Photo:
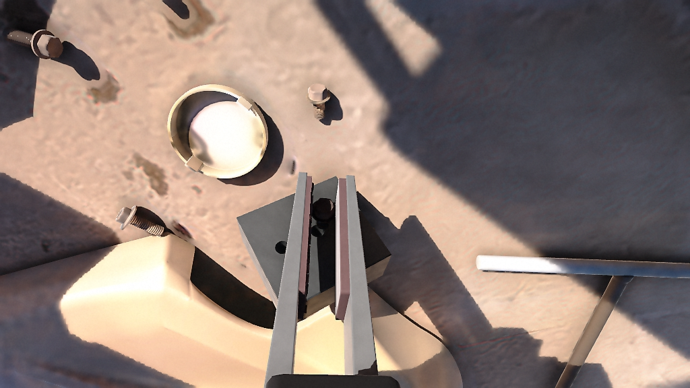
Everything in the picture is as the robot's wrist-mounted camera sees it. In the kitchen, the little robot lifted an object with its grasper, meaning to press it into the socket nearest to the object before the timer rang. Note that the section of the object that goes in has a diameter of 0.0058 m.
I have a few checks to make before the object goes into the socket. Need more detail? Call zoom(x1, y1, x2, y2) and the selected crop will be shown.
zoom(280, 160, 380, 260)
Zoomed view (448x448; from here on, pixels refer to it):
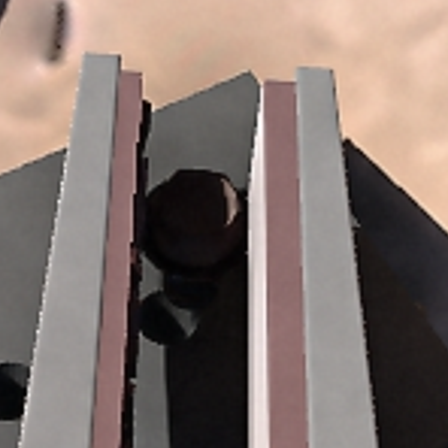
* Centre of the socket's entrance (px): (166, 317)
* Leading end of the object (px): (190, 287)
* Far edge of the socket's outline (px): (169, 290)
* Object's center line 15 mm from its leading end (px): (196, 219)
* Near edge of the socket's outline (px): (164, 344)
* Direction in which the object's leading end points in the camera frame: [-0.09, 0.51, 0.86]
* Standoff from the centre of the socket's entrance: 2.5 mm
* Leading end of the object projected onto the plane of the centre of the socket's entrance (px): (189, 299)
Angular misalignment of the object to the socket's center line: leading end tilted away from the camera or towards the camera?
Away
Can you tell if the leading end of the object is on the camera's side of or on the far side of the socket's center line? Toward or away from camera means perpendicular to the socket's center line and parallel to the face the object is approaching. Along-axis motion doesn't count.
Far side
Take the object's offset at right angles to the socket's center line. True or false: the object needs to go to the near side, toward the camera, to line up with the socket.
True
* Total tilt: 4.1 degrees
